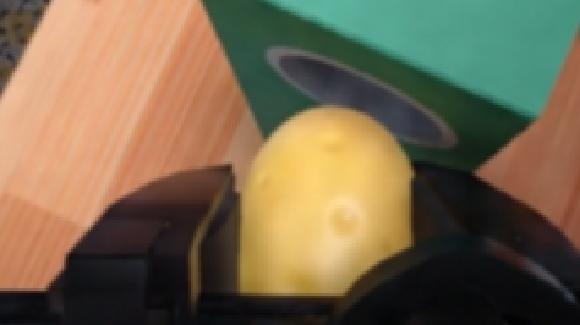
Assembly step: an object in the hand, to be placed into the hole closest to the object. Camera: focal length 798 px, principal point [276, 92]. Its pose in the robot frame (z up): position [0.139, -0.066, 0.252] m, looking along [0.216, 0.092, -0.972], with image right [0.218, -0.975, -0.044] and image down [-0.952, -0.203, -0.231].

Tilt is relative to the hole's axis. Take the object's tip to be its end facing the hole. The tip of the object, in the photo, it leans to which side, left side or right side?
left
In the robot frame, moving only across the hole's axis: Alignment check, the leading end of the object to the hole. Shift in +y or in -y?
-y
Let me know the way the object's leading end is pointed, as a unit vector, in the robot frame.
[0.99, 0.14, -0.02]
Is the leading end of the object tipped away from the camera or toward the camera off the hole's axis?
away
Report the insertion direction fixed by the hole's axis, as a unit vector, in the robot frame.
[0.97, -0.24, 0.00]
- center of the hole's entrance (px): [359, 99]
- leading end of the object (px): [335, 107]
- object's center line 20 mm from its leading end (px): [328, 219]
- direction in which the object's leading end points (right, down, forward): [0.08, -0.97, 0.24]
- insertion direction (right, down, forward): [0.44, -0.88, 0.19]
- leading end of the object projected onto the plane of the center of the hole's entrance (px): [343, 93]
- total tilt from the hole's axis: 22 degrees
